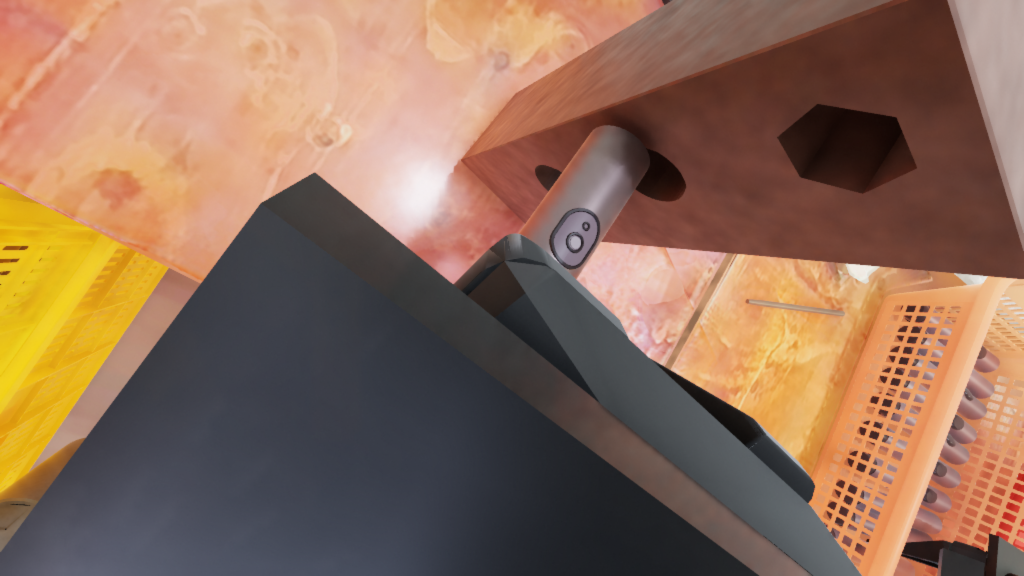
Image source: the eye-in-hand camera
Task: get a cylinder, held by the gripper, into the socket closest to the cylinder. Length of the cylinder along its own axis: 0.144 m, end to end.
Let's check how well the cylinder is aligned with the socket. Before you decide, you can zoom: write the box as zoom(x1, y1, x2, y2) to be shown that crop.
zoom(480, 10, 810, 340)
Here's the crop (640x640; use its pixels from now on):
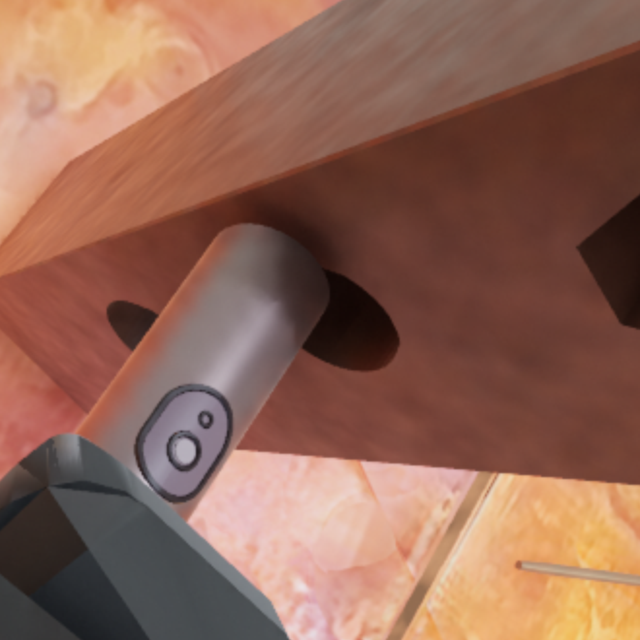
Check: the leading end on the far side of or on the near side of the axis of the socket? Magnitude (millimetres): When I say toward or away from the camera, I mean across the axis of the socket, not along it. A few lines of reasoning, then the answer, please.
Leading end at (268, 276), socket at (327, 319)
Gap along the axis ≈ 4.8 mm
Pushed straight in, it lands at (284, 255)
Its miss has a component of 26.6 px to the near side
Scale that way ≈ 3.12 px/mm
Offset = 26.6 / 3.12 = 8.5 mm
So: Near side, 8.5 mm
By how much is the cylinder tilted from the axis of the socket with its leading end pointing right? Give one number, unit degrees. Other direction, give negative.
-3
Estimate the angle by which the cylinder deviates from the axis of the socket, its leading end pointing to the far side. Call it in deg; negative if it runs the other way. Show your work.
If it were straight, the cylinder would be seen about 60° from end-on
It's seen about 53° from end-on
Its rear end leans 60 - 53 = 7° to the near side, so its leading end points to the far side
So: 7
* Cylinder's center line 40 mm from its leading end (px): (146, 454)
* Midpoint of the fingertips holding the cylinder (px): (57, 560)
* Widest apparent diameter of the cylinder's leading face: 131 px
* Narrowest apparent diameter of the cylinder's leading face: 84 px
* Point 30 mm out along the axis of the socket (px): (234, 446)
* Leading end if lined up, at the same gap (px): (312, 339)
